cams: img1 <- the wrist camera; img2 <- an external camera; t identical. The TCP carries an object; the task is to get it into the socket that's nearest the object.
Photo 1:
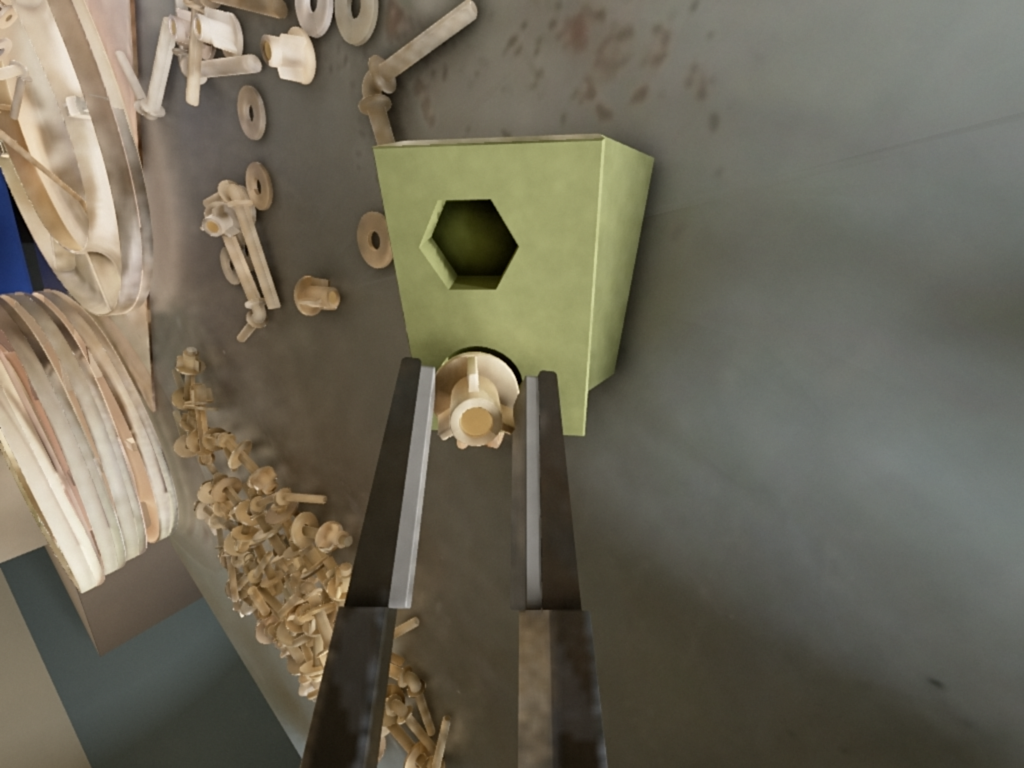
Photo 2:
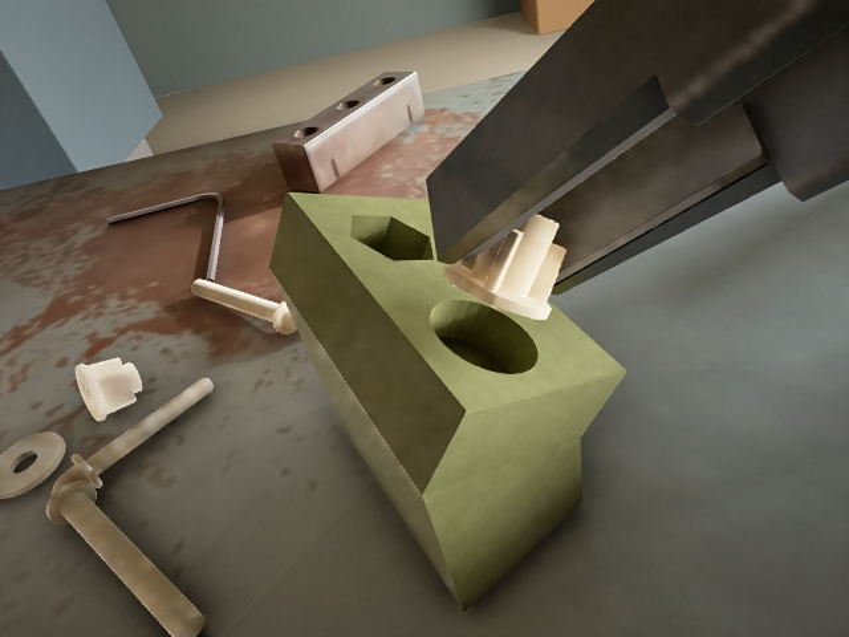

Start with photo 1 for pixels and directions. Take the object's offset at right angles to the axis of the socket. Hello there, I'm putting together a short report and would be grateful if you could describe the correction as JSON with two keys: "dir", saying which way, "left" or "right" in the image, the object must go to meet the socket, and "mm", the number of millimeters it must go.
{"dir": "right", "mm": 0.8}

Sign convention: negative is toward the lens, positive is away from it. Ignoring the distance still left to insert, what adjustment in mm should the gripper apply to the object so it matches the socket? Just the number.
2.2

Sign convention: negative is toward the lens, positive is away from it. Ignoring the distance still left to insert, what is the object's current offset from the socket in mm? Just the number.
-2.2

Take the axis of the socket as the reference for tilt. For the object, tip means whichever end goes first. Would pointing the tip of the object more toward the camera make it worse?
No

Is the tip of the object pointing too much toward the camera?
No

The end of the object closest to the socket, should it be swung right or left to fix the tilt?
It should be swung right.
